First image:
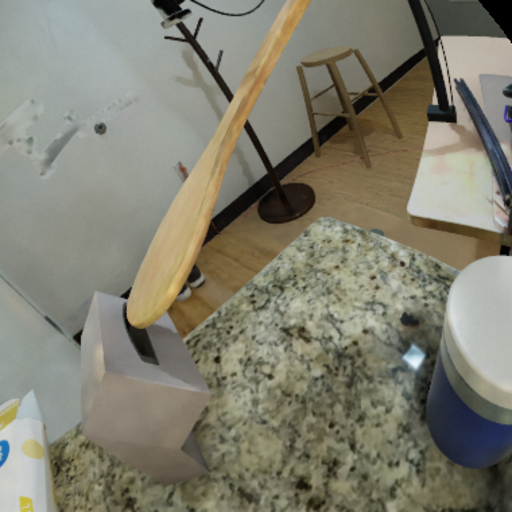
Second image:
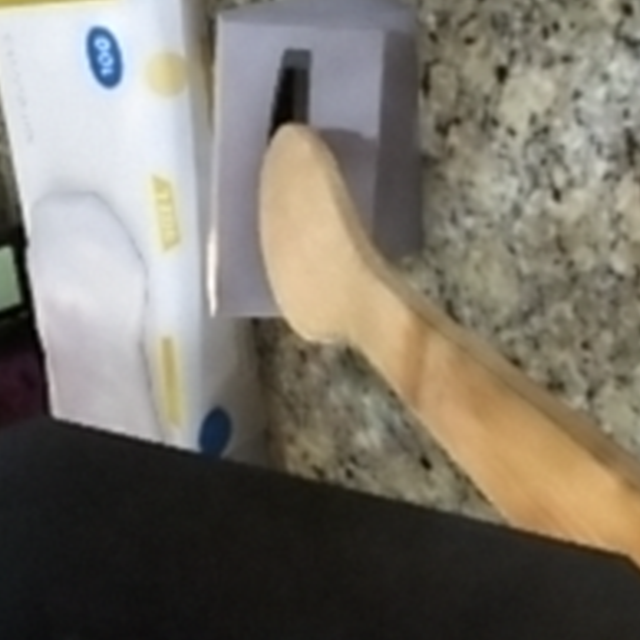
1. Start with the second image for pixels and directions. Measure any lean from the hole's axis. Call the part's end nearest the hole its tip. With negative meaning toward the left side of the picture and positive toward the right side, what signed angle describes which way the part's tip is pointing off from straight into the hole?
-9°

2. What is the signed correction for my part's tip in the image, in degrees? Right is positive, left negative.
9°

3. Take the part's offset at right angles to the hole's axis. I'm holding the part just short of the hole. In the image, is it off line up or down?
down

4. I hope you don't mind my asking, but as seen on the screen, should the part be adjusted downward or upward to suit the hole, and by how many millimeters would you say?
Upward, 9.8 mm

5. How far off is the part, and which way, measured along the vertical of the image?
9.8 mm toward the bottom

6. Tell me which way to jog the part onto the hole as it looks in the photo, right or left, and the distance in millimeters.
Right, 8.0 millimeters
